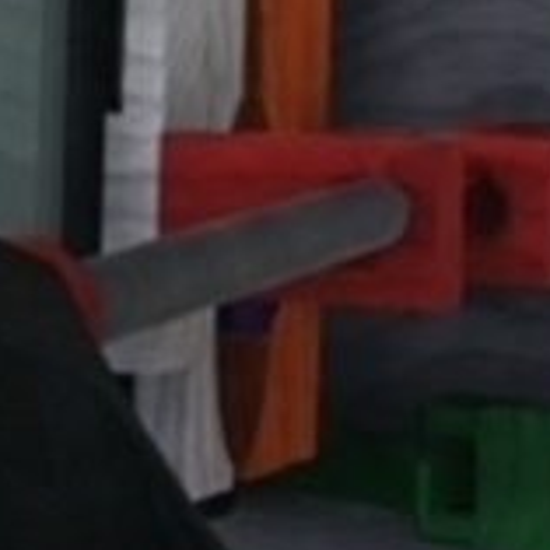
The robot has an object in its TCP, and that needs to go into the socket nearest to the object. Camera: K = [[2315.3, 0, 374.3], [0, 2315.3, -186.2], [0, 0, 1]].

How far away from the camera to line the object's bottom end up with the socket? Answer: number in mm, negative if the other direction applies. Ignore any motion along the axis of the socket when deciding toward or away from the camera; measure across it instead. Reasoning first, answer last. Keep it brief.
Leading end at [395, 204], socket at [352, 221]
Gap along the axis ≈ 2.1 mm
Pushed straight in, it lands at [402, 203]
Its miss has a component of 51.7 px closer to the camera
Scale that way ≈ 7.76 px/mm
Offset = 51.7 / 7.76 = 6.7 mm
Answer: 6.7

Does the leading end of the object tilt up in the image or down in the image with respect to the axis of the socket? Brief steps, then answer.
Leading end at [395, 204]
50 mm back along its center line: [200, 267]
If it were straight, that would be at [215, 226]
The difference has a component of 39.7 px down in the image
At about 10.29 px/mm, that's 39.7 / 10.29 = 3.9 mm
Its tail end leans asin(3.9 / 50) = 4° that way, so its leading end points up in the image
Answer: Up

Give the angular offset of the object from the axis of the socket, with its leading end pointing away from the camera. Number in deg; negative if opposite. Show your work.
Leading end at [395, 204]
50 mm back along its center line: [200, 267]
If it were straight, that would be at [215, 226]
The difference has a component of 20.0 px farther from the camera
At about 9.17 px/mm, that's 20.0 / 9.17 = 2.2 mm
Its tail end leans asin(2.2 / 50) = 3° that way, so its leading end points closer to the camera
Answer: -3
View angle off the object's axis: 24 degrees
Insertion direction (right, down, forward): [0.37, 0.11, 0.92]
